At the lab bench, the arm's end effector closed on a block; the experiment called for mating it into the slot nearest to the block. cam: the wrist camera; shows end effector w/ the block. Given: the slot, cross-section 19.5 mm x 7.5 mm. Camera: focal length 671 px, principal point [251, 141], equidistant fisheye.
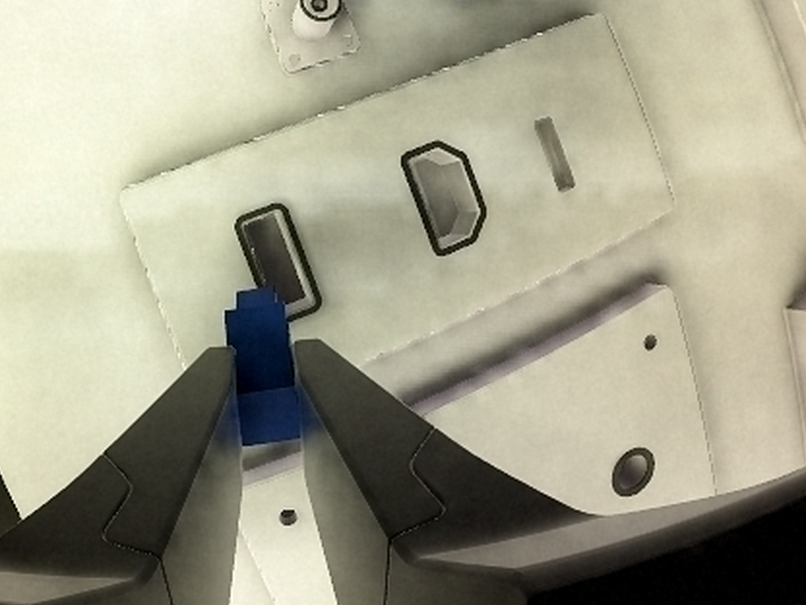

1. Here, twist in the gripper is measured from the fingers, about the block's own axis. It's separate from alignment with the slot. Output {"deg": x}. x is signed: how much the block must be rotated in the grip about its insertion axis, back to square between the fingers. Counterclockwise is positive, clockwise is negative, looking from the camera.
{"deg": -6}
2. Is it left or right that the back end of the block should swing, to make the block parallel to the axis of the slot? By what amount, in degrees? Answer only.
2° right
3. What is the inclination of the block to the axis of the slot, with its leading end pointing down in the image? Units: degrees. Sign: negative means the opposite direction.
-19
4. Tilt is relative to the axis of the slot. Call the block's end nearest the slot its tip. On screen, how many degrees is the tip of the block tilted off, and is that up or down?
19°, up
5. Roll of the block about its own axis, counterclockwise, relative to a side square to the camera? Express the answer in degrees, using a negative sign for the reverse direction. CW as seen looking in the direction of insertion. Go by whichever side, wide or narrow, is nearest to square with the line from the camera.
7
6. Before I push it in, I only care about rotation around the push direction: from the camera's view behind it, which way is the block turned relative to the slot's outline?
Clockwise
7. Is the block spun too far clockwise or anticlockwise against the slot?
clockwise
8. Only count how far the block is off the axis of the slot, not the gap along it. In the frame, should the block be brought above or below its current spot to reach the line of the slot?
Above
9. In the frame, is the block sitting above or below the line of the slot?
Below
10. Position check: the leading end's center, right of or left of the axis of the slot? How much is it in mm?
3.7 mm left
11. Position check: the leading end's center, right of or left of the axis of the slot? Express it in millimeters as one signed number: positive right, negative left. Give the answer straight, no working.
-3.7
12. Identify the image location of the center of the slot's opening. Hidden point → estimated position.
[278, 264]
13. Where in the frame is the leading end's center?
[264, 333]
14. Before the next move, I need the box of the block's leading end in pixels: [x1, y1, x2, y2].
[236, 285, 290, 378]
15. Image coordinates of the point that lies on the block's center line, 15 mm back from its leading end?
[266, 378]
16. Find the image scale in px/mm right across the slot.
5.1
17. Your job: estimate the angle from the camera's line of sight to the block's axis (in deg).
28
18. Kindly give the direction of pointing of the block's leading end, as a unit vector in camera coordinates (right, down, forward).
[-0.01, -0.21, 0.98]
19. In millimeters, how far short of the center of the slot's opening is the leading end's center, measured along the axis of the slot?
Unclear when looking along the axis: probably 8 to 22 mm. A look from the side would help.
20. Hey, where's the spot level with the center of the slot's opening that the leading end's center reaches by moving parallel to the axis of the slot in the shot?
[259, 322]
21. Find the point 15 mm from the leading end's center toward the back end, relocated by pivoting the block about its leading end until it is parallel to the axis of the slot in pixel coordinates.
[270, 349]
